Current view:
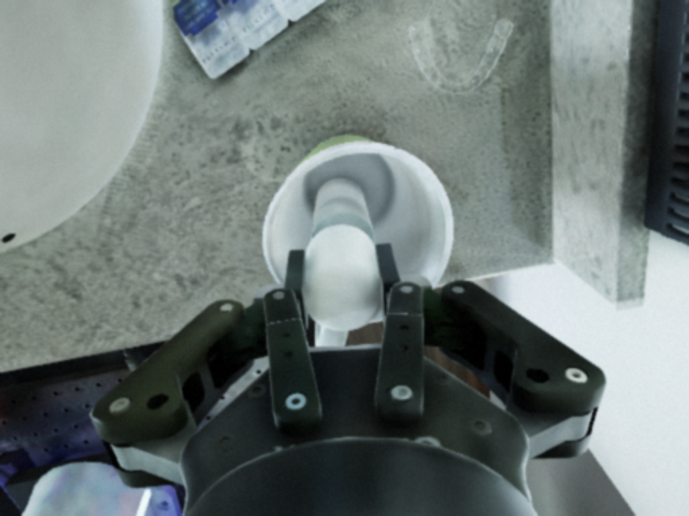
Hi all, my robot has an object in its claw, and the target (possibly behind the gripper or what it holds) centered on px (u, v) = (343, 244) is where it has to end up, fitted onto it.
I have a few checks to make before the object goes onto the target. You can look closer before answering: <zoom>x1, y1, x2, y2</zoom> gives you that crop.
<zoom>270, 180, 430, 340</zoom>
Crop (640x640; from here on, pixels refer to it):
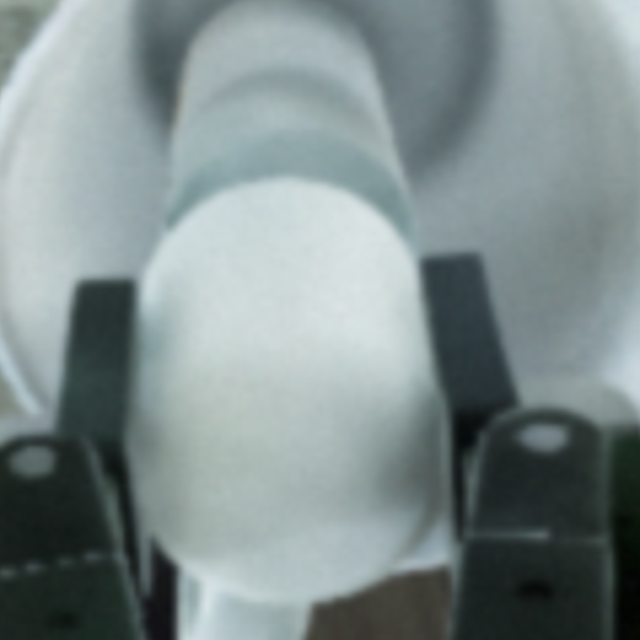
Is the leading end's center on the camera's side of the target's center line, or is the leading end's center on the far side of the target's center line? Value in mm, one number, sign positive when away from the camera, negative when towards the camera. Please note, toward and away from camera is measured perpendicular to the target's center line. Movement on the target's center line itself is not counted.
-1
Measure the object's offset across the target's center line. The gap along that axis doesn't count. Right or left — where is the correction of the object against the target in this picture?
Right
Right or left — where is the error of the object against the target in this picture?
Left
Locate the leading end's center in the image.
(280, 306)
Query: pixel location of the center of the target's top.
(292, 256)
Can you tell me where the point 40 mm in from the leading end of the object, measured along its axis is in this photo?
(293, 478)
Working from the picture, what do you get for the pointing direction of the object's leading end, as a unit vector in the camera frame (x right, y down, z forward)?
[-0.04, -0.45, 0.89]
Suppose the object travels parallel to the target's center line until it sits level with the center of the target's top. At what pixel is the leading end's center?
(276, 254)
